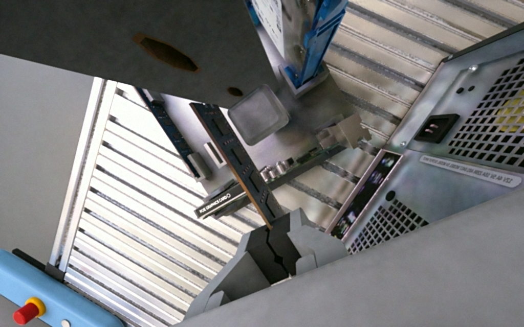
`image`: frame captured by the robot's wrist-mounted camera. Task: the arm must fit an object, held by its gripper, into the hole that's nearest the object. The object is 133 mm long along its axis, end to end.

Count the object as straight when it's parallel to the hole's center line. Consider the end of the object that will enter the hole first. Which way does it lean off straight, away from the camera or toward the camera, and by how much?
Toward the camera, 5°

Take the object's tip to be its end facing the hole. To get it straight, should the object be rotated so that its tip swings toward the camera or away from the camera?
Away from the camera

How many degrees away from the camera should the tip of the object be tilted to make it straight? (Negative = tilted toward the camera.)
5°

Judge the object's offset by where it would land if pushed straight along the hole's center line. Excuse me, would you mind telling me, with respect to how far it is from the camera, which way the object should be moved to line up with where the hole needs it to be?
Nearer the camera

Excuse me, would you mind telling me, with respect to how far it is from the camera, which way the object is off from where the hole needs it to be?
Too far from the camera

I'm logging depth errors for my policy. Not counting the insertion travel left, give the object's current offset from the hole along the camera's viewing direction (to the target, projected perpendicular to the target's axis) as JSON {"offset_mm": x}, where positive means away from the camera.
{"offset_mm": 14.2}
